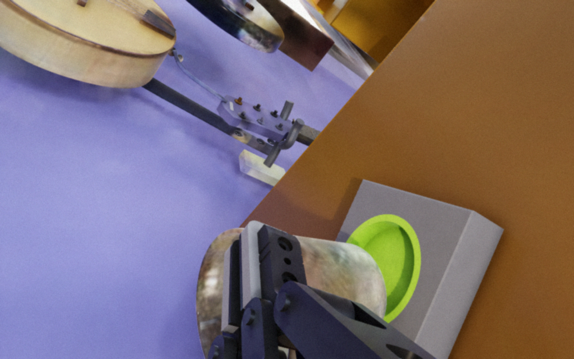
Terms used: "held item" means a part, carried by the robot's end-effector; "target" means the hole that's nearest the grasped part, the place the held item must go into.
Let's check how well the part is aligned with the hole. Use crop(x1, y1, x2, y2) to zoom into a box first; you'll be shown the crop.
crop(260, 139, 480, 359)
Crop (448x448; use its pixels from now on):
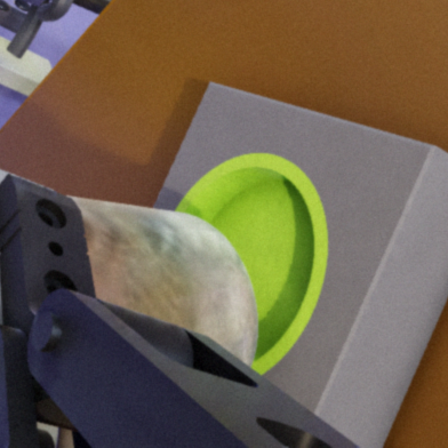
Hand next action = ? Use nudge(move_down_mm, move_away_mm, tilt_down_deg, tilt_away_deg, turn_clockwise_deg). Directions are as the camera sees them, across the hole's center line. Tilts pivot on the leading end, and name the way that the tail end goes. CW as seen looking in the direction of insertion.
nudge(-15.8, 4.4, -21, 10, 0)
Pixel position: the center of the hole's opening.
[230, 265]
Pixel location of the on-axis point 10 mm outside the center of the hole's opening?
[206, 255]
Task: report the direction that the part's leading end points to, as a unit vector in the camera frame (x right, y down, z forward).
[0.75, 0.01, 0.66]
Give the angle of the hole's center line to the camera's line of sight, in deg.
44 degrees
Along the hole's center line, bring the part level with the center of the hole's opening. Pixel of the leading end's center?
[223, 323]
